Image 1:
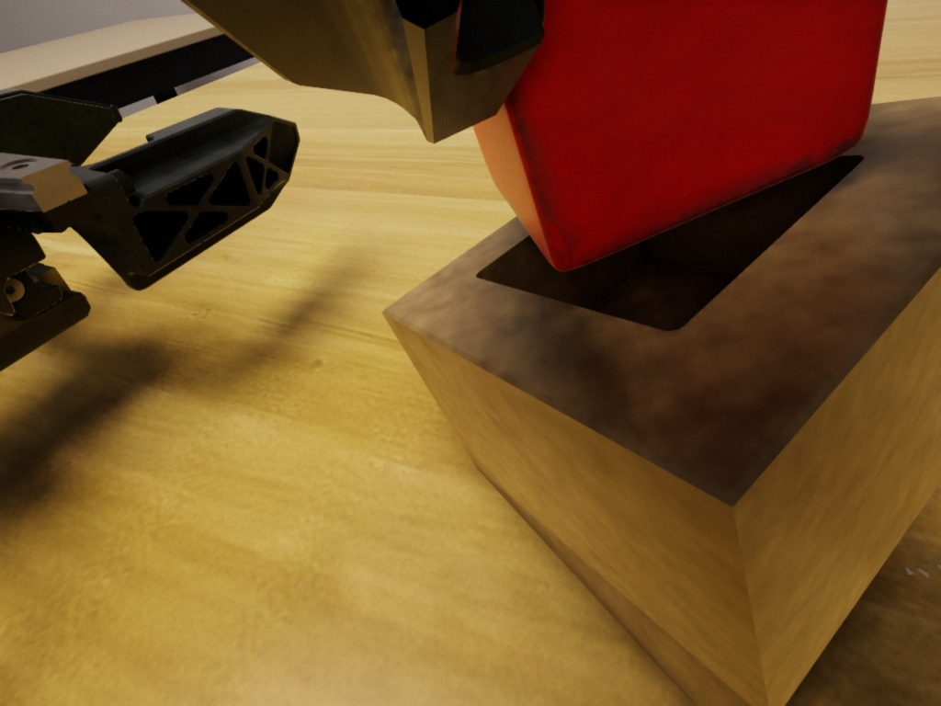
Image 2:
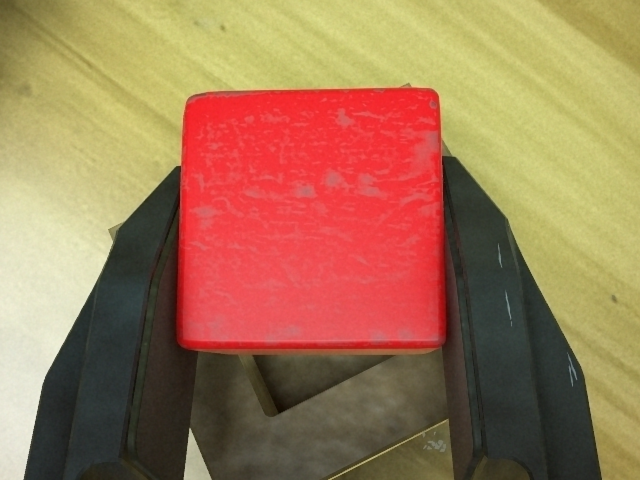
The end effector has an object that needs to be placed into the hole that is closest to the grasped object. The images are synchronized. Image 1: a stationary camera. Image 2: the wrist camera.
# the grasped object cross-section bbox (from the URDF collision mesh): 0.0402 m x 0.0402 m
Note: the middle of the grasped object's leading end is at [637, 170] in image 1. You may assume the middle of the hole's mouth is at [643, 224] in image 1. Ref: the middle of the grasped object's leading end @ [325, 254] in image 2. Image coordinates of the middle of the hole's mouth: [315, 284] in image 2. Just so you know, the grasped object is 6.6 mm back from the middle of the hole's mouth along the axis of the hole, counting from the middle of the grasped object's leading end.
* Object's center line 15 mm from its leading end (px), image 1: [622, 66]
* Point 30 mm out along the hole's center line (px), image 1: [593, 5]
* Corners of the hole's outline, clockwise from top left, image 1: [472, 276], [625, 165], [869, 154], [675, 333]
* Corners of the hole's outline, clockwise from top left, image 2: [188, 243], [359, 159], [450, 327], [267, 420]
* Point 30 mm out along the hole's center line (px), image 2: [297, 246]
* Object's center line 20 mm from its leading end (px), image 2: [318, 237]
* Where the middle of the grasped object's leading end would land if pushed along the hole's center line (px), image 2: [328, 262]
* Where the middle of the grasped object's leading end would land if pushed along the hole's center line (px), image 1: [645, 208]
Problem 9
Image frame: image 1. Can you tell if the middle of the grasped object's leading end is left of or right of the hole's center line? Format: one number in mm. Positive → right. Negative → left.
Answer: 0.9
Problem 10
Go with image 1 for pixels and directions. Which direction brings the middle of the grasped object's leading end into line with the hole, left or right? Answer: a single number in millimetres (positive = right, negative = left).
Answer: -0.9
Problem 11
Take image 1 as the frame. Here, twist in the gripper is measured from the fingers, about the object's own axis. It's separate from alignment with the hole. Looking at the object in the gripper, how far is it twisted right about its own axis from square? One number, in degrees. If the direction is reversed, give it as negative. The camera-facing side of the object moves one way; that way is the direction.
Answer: -1
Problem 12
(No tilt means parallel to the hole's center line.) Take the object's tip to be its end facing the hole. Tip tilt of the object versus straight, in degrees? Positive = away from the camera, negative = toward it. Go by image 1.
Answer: +5°
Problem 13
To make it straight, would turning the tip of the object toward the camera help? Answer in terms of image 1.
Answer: Yes
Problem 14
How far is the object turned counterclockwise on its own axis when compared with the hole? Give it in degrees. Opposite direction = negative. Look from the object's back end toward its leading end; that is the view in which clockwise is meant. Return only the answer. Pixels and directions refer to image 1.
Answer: -26
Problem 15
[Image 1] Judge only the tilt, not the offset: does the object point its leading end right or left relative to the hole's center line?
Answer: Left
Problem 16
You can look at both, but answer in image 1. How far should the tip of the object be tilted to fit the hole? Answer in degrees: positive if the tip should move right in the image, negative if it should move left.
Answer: +4°
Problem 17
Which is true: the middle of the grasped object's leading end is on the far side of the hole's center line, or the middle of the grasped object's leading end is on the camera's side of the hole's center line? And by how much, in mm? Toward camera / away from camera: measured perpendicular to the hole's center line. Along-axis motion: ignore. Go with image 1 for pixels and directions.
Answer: 5.3 mm to the far side
